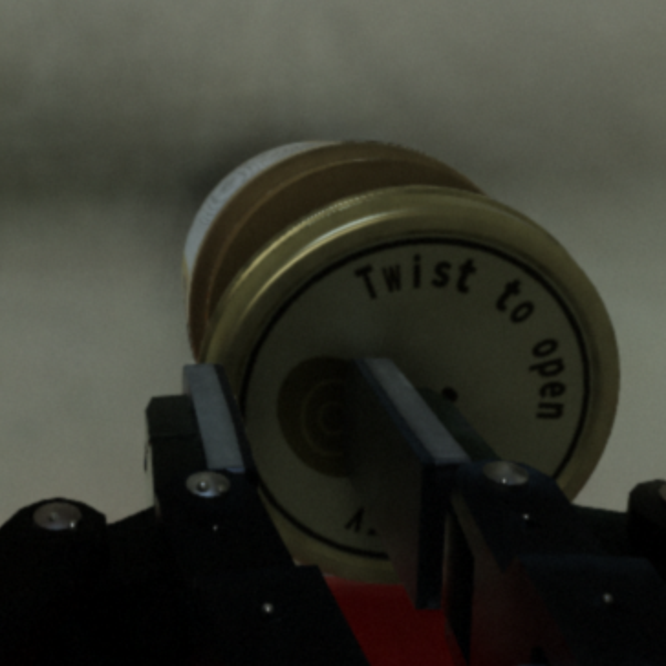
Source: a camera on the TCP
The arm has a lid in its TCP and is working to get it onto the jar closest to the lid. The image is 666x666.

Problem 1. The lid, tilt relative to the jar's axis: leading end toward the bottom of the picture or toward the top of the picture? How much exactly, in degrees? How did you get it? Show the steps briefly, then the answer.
Leading end at (398, 383)
10 mm back along its center line: (418, 409)
If it were straight, that would be at (413, 397)
The difference has a component of 12.7 px toward the bottom of the picture
At about 5.89 px/mm, that's 12.7 / 5.89 = 2.2 mm
Its back end leans asin(2.2 / 10) = 13° that way, so its leading end points toward the top of the picture
So: 13° up
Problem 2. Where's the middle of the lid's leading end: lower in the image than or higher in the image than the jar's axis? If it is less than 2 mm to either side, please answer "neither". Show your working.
Leading end at (398, 383), jar at (377, 328)
Gap along the axis ≈ 18.0 mm
Pushed straight on, it lands at (376, 360)
Its miss has a component of 32.6 px toward the bottom of the picture
Scale that way ≈ 5.06 px/mm
Offset = 32.6 / 5.06 = 6.4 mm
So: lower
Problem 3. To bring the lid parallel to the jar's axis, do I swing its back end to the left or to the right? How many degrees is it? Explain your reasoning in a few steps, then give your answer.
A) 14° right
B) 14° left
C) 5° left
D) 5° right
Leading end at (398, 383)
10 mm back along its center line: (418, 409)
If it were straight, that would be at (413, 397)
The difference has a component of 5.7 px to the right
At about 6.05 px/mm, that's 5.7 / 6.05 = 0.9 mm
Its back end leans asin(0.9 / 10) = 5° that way, so its leading end points to the left
So: C
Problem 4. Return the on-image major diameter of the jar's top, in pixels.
346
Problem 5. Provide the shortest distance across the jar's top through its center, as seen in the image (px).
330
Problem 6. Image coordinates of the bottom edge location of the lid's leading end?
(382, 561)
